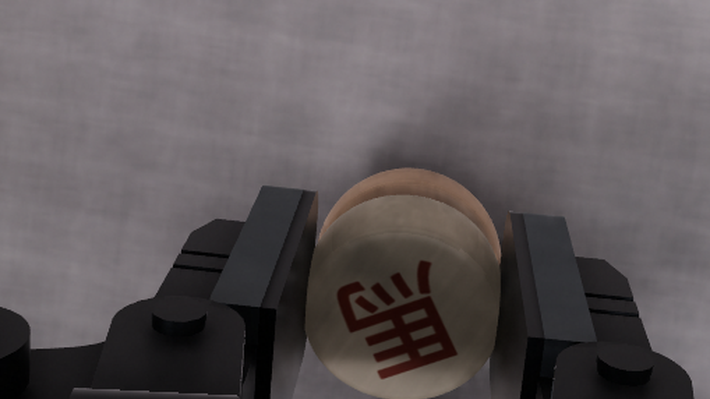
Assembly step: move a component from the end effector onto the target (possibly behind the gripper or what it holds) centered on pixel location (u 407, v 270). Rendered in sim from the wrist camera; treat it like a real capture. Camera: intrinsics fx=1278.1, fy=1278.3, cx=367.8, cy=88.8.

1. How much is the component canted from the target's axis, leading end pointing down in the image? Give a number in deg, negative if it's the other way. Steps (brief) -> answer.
Leading end at x=405, y=276
10 mm back along its center line: x=401, y=317
If it were straight, that would be at x=402, y=298
The difference has a component of 20.3 px down in the image
At about 8.01 px/mm, that's 20.3 / 8.01 = 2.5 mm
Its tail end leans asin(2.5 / 10) = 14° that way, so its leading end points up in the image
Answer: -14
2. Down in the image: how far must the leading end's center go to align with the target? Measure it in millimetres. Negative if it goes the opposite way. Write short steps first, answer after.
Leading end at x=405, y=276, target at x=407, y=270
Gap along the axis ≈ 5.0 mm
Pushed straight on, it lands at x=406, y=267
Its miss has a component of 3.9 px up in the image
Scale that way ≈ 7.35 px/mm
Offset = 3.9 / 7.35 = 0.5 mm
Answer: +0.5
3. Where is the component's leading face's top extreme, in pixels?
x=404, y=191
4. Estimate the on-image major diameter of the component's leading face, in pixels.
190
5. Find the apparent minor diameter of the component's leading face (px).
165
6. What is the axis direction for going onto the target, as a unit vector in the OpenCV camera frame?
[0.06, -0.12, 0.99]
